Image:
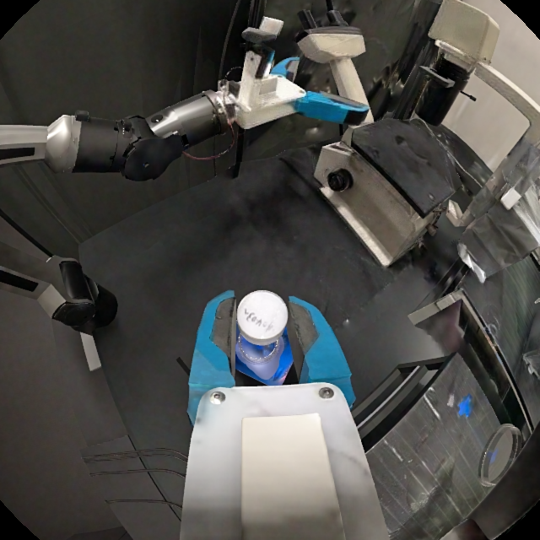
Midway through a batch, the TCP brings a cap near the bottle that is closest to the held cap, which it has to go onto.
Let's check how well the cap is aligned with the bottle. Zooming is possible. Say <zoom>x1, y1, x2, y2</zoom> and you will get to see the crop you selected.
<zoom>170, 270, 310, 410</zoom>
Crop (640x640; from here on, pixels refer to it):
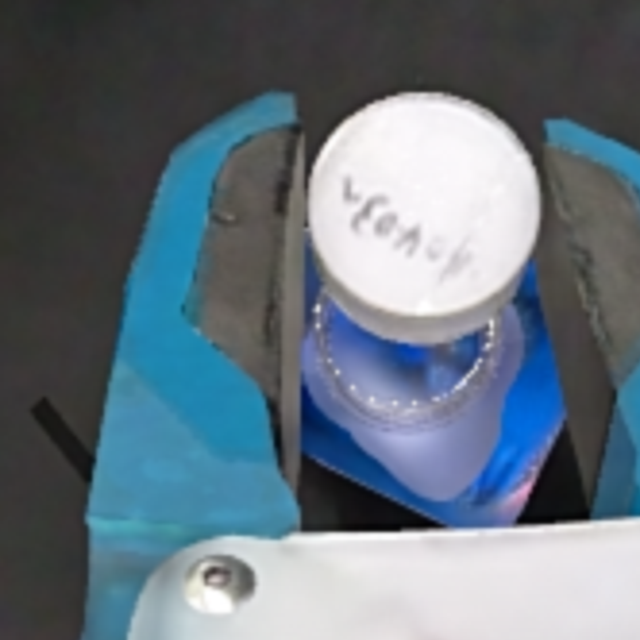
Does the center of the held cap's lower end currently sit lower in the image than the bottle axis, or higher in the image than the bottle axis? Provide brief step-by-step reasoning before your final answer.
Leading end at (422, 234), bottle at (404, 321)
Gap along the axis ≈ 5.8 mm
Pushed straight on, it lands at (421, 241)
Its miss has a component of 80.2 px toward the top of the picture
Scale that way ≈ 5.24 px/mm
Offset = 80.2 / 5.24 = 15.3 mm
=> Higher
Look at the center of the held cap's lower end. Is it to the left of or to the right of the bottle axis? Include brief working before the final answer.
Leading end at (422, 234), bottle at (404, 321)
Gap along the axis ≈ 5.8 mm
Pushed straight on, it lands at (421, 241)
Its miss has a component of 16.3 px right
Scale that way ≈ 5.37 px/mm
Offset = 16.3 / 5.37 = 3.0 mm
=> Right
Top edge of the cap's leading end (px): (423, 129)
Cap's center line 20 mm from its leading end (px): (423, 207)
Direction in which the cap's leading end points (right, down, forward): [-0.04, 0.42, 0.90]
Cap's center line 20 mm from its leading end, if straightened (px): (423, 210)
